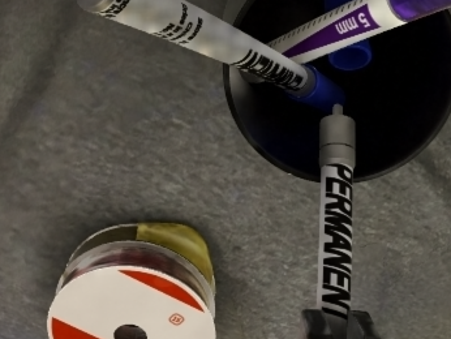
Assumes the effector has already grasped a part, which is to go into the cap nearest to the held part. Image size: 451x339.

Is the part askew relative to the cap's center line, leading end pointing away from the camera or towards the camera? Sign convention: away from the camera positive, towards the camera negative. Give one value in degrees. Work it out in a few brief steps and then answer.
If it were straight, the part would be seen about 58° from end-on
It's seen about 60° from end-on
Its tail end leans 60 - 58 = 2° away from the camera, so its leading end points towards the camera
So: -2
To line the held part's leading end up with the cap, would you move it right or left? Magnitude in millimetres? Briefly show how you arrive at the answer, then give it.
Leading end at [337, 104], cap at [350, 58]
Gap along the axis ≈ 22.1 mm
Pushed straight in, it lands at [332, 57]
Its miss has a component of 17.5 px left
Scale that way ≈ 2.55 px/mm
Offset = 17.5 / 2.55 = 6.9 mm
So: 6.9 mm right
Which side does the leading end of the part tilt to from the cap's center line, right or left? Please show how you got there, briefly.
Leading end at [337, 104]
50 mm back along its center line: [335, 233]
If it were straight, that would be at [348, 231]
The difference has a component of 12.8 px left
At about 2.94 px/mm, that's 12.8 / 2.94 = 4.4 mm
Its tail end leans asin(4.4 / 50) = 5° that way, so its leading end points right
So: right
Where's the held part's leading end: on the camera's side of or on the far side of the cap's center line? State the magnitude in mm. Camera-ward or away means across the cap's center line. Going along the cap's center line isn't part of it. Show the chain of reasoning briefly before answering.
Leading end at [337, 104], cap at [350, 58]
Gap along the axis ≈ 22.1 mm
Pushed straight in, it lands at [332, 57]
Its miss has a component of 2.2 px towards the camera
Scale that way ≈ 1.49 px/mm
Offset = 2.2 / 1.49 = 1.5 mm
So: 1.5 mm to the camera's side
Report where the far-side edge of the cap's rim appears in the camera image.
[351, 68]
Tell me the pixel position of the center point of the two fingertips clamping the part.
[332, 338]
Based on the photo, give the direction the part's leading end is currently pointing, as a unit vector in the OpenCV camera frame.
[0.06, -0.98, 0.17]
